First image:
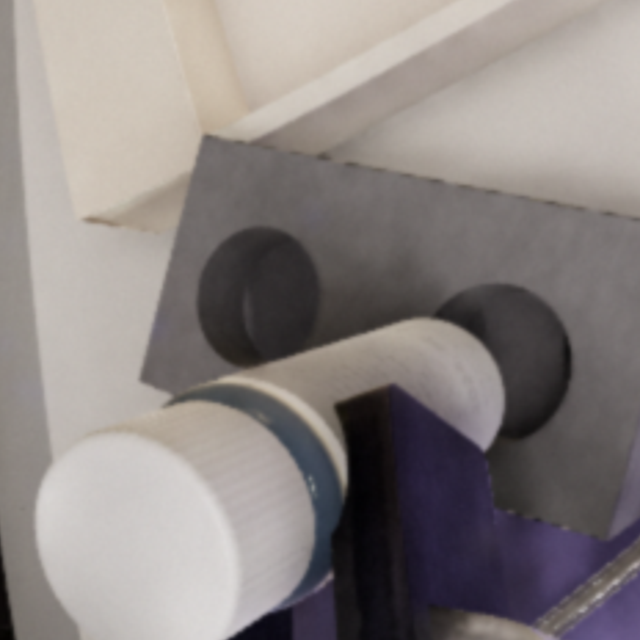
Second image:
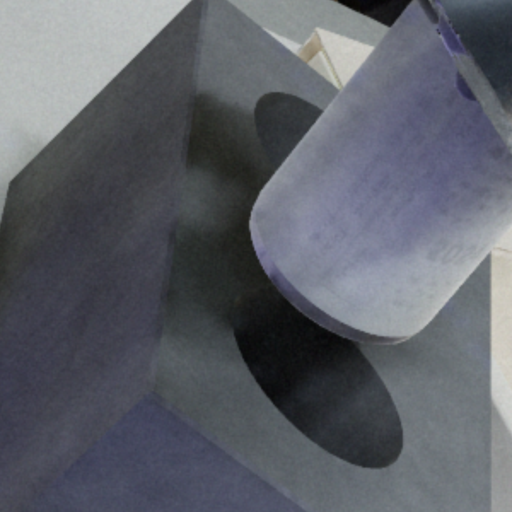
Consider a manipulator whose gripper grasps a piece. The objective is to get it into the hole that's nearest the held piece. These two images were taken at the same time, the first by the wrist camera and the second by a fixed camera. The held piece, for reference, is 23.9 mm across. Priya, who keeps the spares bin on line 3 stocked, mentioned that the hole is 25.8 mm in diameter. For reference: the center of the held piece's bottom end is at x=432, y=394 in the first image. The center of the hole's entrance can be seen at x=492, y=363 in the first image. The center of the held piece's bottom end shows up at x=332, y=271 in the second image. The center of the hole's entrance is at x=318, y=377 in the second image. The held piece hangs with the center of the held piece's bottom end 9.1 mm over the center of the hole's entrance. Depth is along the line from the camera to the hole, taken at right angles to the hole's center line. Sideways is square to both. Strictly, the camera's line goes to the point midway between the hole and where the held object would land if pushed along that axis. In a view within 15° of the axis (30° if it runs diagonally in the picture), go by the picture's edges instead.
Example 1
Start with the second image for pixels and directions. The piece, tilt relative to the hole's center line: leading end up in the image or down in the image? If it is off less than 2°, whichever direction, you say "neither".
Down
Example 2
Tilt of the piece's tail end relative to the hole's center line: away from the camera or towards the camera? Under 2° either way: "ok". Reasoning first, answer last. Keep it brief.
If it were straight, the piece would be seen about 65° from end-on
It's seen about 57° from end-on
Its tail end leans 65 - 57 = 8° towards the camera, so its leading end points away from the camera
So: Towards
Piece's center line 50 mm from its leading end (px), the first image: x=280, y=476
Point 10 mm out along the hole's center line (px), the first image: x=471, y=362
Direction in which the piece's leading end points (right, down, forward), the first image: [0.39, 0.07, 0.92]
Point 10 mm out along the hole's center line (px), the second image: x=377, y=323
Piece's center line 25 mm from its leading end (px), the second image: x=455, y=123
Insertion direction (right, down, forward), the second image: [-0.69, 0.61, 0.39]
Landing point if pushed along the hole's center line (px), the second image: x=279, y=321
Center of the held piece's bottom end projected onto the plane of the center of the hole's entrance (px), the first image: x=453, y=393
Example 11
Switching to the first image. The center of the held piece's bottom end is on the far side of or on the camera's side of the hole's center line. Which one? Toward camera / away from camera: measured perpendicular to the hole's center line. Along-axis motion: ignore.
Far side
